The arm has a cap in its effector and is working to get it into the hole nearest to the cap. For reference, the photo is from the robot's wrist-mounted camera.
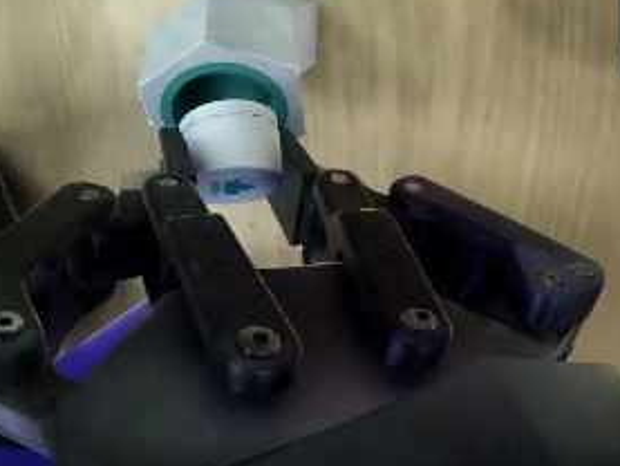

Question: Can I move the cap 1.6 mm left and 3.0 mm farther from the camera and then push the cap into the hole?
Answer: No. Swing the cap's rear end 7.4 degrees left and 16.0 degrees closer to the camera, pivoting on its leading end. Then make that move, and guide it straight in.

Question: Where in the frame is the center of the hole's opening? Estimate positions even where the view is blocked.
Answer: [223, 112]

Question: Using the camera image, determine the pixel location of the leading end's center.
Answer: [228, 124]

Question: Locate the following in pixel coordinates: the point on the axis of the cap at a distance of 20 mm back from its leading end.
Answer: [232, 185]

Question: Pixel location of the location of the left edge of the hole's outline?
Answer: [171, 109]

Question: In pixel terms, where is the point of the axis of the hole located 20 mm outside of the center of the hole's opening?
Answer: [220, 160]

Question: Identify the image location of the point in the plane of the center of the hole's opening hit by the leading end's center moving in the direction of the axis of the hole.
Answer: [229, 106]
